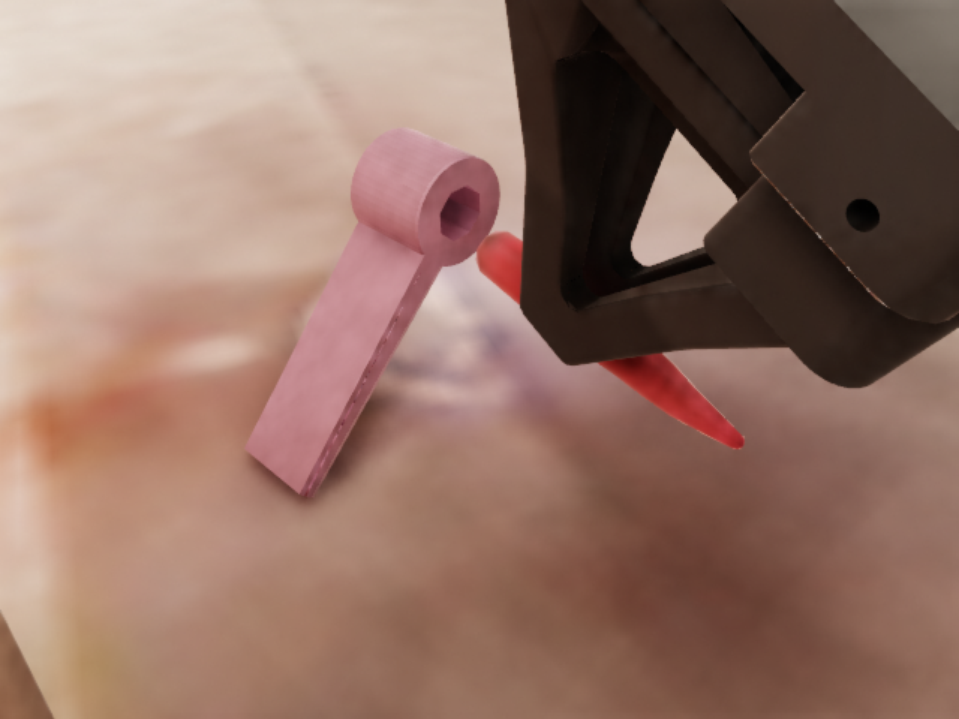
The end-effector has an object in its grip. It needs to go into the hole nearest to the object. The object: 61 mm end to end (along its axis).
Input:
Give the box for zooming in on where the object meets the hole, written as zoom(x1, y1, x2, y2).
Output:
zoom(380, 160, 530, 310)
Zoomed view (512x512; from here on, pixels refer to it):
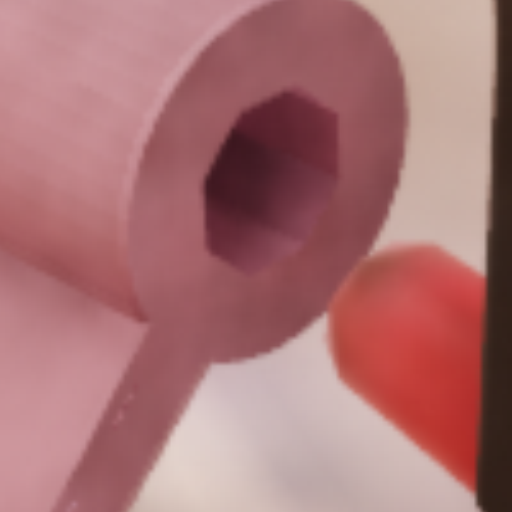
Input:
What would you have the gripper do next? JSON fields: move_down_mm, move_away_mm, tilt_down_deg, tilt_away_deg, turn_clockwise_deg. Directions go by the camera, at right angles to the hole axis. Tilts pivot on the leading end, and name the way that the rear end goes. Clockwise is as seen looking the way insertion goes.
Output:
{"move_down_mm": -2.9, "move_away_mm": -2.7, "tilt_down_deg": -11, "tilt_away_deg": -10, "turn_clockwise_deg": 0}
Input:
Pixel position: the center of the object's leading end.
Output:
(346, 276)
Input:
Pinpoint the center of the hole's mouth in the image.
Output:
(272, 181)
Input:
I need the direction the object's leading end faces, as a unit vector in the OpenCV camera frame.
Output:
[-0.70, -0.60, 0.39]
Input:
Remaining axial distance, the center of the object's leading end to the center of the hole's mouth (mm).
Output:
5.4 mm
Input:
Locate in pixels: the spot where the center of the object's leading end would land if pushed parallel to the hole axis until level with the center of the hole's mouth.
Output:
(278, 243)
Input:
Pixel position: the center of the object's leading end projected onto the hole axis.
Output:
(342, 214)
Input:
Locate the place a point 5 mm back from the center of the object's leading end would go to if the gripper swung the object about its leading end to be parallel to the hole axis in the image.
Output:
(411, 308)
